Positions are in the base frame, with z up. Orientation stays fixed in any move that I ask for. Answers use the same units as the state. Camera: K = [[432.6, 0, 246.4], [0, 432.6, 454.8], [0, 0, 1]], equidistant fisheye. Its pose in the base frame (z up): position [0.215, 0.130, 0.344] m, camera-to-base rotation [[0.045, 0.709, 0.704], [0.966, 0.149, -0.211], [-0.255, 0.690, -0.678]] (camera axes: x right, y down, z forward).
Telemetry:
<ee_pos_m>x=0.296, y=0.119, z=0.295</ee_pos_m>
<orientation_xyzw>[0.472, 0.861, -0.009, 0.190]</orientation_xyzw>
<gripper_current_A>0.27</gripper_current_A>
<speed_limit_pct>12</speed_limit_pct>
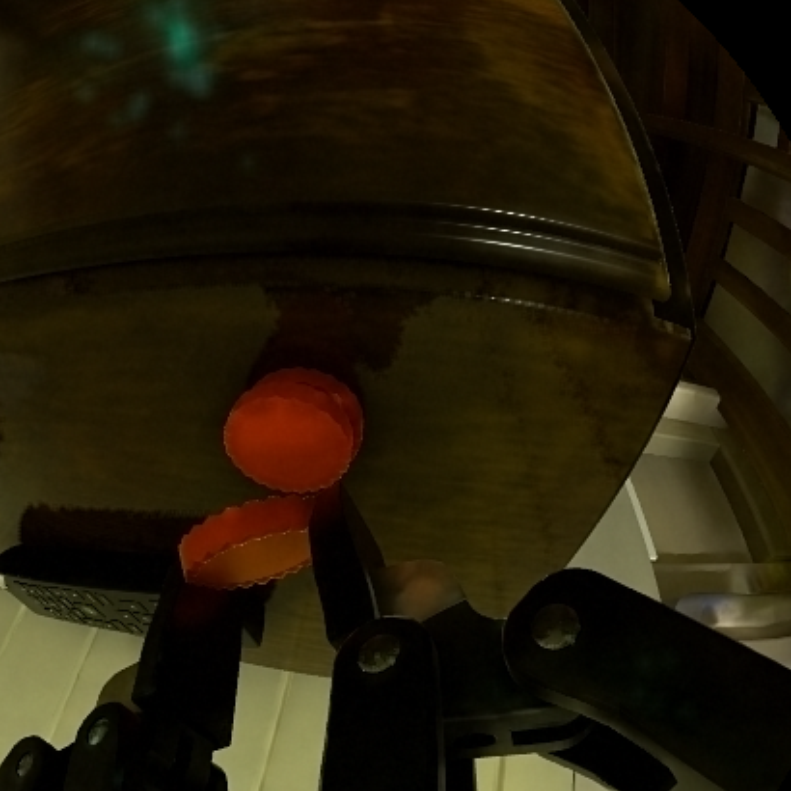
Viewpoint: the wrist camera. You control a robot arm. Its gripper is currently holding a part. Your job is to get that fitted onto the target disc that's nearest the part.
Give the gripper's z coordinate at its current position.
0.295
